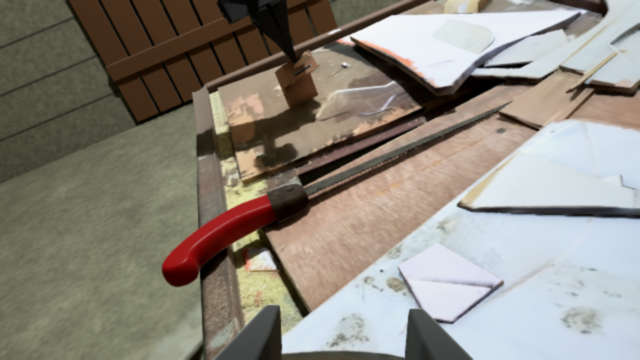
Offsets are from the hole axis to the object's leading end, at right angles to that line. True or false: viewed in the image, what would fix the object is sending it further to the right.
True

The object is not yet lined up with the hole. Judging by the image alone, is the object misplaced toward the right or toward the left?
Toward the left

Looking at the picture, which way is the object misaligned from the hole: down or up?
Up

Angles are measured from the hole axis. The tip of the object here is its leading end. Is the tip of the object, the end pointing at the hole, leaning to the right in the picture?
Yes

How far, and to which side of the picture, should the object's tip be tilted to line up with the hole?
4° to the left

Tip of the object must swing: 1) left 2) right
1

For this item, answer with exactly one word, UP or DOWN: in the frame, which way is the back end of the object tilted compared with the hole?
UP
